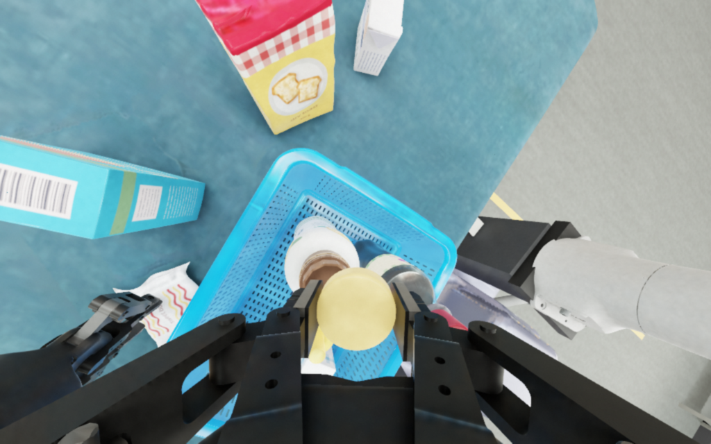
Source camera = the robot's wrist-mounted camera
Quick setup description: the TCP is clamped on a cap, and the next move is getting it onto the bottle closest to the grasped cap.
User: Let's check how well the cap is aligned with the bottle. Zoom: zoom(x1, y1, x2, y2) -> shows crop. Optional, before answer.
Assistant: zoom(260, 190, 430, 360)
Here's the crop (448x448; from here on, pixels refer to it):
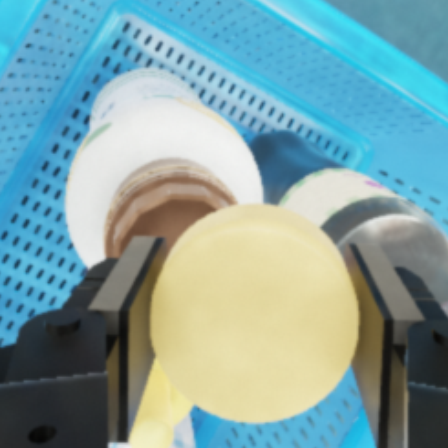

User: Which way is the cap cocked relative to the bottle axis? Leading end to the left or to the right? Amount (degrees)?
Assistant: 12° right

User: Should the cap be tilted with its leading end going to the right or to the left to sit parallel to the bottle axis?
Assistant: Left

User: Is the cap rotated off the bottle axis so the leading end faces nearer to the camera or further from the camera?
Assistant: Further

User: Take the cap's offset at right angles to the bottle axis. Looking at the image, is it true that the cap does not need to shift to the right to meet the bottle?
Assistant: Yes

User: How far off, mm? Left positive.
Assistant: -13.0 mm
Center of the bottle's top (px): x=181, y=259
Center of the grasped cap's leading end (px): x=254, y=294
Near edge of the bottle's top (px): x=158, y=197
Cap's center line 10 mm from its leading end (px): x=254, y=317
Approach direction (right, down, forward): [-0.22, -0.10, 0.97]
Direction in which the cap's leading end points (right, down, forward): [0.02, -0.09, 1.00]
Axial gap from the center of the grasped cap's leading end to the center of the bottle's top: 26.9 mm
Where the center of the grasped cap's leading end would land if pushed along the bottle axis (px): x=231, y=246
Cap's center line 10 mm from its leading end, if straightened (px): x=266, y=317
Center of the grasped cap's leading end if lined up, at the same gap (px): x=193, y=310
